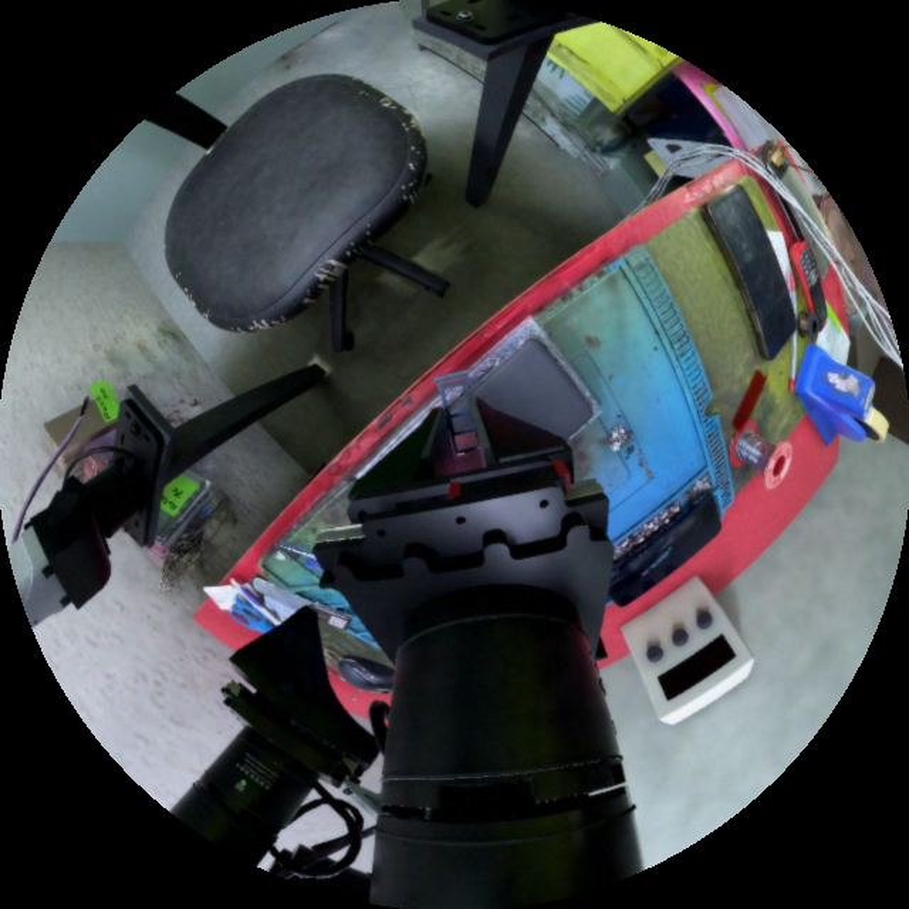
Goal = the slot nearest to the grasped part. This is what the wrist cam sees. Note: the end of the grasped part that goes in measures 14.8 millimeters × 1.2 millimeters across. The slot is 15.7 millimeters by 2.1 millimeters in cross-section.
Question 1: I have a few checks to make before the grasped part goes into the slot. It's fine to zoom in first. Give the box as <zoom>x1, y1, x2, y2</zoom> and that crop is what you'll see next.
<zoom>380, 340, 530, 490</zoom>
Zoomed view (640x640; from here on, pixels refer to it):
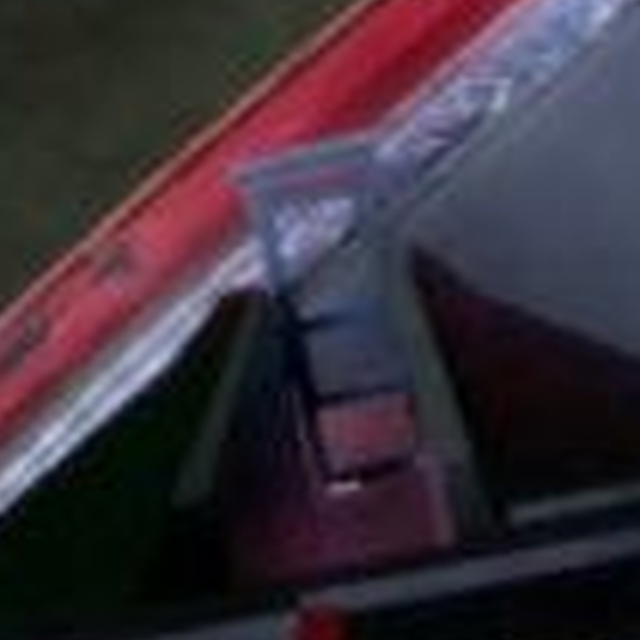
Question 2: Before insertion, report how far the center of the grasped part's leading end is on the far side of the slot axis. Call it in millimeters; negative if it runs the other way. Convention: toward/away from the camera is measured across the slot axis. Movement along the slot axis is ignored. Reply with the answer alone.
-1.8
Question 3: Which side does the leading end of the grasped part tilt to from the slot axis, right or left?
left
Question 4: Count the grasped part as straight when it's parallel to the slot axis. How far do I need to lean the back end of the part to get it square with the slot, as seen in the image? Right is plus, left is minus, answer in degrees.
-6°
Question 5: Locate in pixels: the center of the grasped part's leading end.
[377, 476]
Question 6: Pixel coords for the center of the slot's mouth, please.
[390, 471]
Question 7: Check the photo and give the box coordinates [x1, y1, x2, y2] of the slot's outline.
[331, 449, 451, 493]
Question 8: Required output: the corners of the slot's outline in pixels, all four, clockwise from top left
[331, 486], [449, 449], [451, 456], [331, 493]
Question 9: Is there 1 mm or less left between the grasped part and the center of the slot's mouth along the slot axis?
yes
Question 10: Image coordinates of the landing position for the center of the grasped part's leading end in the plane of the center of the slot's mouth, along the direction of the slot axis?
[379, 481]
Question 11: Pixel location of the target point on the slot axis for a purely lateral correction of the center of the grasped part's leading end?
[389, 466]
